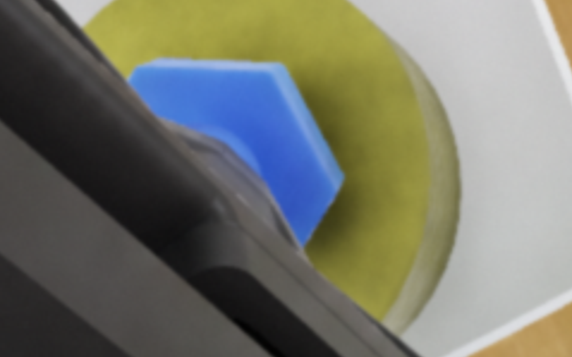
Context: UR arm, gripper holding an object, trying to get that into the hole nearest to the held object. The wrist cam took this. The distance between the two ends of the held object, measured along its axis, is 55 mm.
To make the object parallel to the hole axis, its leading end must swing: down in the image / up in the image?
down
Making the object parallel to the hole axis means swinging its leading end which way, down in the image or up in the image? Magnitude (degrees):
14° down
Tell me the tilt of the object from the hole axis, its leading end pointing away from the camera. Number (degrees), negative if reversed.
13
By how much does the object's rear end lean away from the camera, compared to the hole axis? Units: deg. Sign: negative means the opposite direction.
-13
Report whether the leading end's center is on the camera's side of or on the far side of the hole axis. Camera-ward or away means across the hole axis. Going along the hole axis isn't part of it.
camera's side
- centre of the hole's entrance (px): (208, 175)
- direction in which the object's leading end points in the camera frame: [0.17, -0.11, 0.98]
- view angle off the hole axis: 24°
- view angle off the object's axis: 18°
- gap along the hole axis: 9.1 mm
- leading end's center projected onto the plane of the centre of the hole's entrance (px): (236, 174)
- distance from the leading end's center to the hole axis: 6.1 mm
